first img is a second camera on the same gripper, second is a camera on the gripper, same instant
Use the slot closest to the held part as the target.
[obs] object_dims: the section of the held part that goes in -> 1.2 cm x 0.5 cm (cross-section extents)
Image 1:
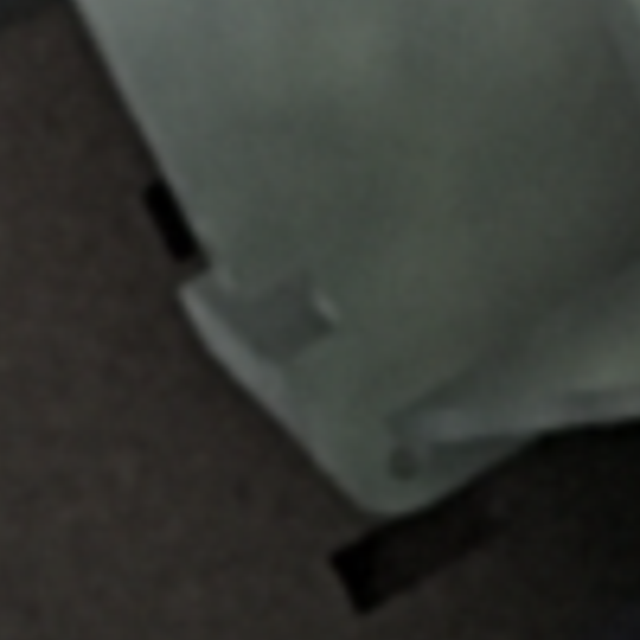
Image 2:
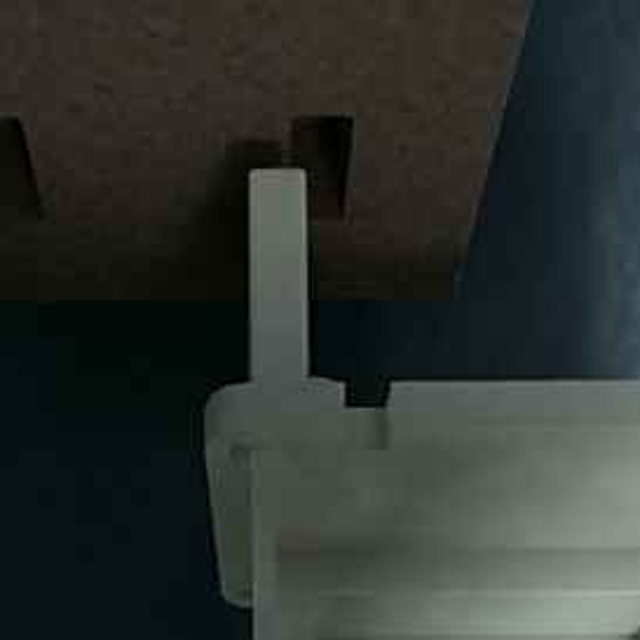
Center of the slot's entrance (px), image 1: (242, 181)
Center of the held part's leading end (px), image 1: (273, 270)
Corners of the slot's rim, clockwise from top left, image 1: (138, 191), (309, 97), (343, 171), (175, 265)
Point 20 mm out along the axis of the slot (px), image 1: (339, 263)
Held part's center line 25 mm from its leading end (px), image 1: (419, 396)
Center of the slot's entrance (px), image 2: (318, 170)
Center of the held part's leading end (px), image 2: (276, 214)
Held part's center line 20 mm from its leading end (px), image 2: (278, 420)
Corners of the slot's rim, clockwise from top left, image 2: (291, 116), (354, 115), (343, 219), (287, 219)
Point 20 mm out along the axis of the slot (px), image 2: (326, 368)
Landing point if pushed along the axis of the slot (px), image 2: (275, 158)
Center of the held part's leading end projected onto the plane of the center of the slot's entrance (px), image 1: (248, 247)

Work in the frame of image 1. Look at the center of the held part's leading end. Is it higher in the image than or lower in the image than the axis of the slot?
Lower

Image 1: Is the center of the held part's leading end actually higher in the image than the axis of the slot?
No

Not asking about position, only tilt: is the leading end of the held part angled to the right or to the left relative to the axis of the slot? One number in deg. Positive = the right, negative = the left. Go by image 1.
-1.5

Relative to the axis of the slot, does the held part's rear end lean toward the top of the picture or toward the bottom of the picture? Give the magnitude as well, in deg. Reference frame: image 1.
0.6° down
